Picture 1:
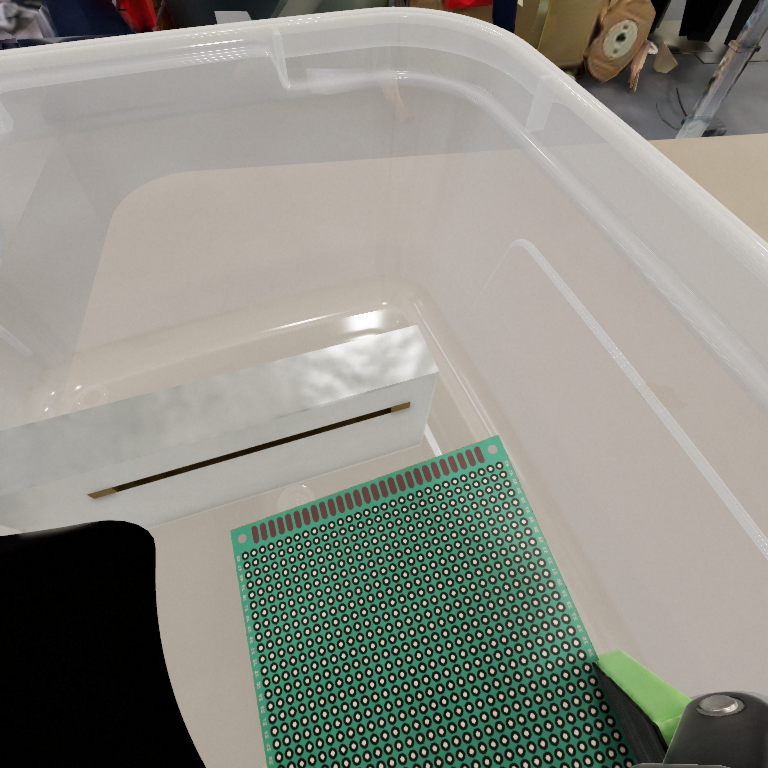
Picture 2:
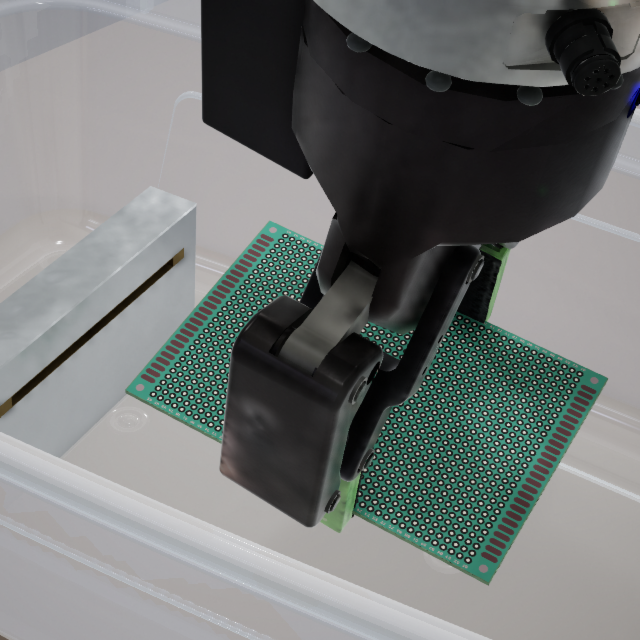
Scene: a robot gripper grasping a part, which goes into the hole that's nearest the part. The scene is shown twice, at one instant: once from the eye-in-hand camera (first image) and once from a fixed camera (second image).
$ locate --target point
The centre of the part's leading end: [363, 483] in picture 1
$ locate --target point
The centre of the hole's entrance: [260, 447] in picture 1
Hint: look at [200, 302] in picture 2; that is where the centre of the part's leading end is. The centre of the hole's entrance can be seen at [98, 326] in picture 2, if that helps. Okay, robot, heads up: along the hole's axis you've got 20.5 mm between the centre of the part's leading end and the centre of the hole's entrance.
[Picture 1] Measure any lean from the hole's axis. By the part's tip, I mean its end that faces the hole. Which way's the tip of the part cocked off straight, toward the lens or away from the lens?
Toward

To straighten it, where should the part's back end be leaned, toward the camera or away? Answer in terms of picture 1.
It should be leaned toward the camera.

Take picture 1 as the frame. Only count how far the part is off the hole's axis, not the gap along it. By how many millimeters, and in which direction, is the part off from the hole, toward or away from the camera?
2.7 mm toward the camera

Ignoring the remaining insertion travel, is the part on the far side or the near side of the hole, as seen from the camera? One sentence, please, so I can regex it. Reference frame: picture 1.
It is on the near side.

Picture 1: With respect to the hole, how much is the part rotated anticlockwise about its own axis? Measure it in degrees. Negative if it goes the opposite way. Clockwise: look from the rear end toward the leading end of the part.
13
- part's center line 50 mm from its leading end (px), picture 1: [423, 687]
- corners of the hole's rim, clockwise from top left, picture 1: [111, 487], [391, 407], [391, 412], [117, 491]
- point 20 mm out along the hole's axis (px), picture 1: [274, 512]
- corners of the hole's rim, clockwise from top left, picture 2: [11, 397], [173, 257], [173, 266], [12, 406]
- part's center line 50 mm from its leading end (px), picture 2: [339, 371]
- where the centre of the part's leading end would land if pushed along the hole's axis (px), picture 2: [146, 280]
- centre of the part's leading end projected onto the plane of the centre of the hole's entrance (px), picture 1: [343, 420]
